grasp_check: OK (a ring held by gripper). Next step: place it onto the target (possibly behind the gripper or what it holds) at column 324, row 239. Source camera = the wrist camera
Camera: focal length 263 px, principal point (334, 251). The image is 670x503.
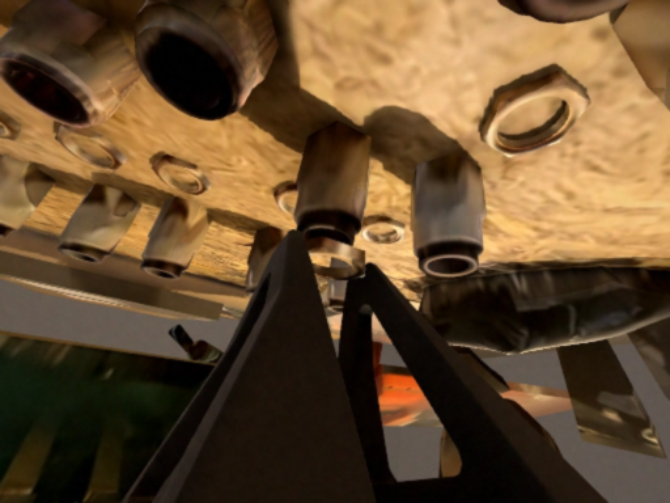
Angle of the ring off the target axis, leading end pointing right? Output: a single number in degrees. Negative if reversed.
1
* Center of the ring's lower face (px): (328, 256)
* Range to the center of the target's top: 9.4 cm
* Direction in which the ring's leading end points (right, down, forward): [0.15, -0.89, 0.42]
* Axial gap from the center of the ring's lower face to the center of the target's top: 6.6 mm
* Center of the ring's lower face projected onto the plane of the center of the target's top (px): (331, 240)
